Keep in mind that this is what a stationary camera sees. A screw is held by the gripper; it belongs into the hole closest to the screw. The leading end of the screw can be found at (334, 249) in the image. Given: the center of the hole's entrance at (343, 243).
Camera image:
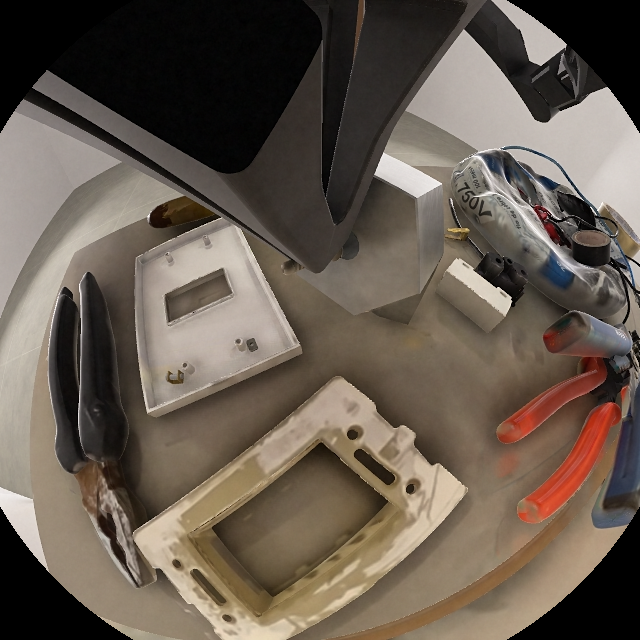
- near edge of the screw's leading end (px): (343, 244)
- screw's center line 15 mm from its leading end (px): (307, 260)
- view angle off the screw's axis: 29 degrees
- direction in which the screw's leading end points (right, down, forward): [0.51, -0.40, 0.76]
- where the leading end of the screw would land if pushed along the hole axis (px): (337, 248)

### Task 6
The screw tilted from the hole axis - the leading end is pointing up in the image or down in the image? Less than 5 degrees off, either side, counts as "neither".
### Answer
down

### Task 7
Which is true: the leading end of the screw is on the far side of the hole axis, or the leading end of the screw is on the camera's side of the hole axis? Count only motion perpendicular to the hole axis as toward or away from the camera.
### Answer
far side

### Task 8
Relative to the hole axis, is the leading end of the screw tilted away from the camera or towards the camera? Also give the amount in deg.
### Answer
12 degrees away
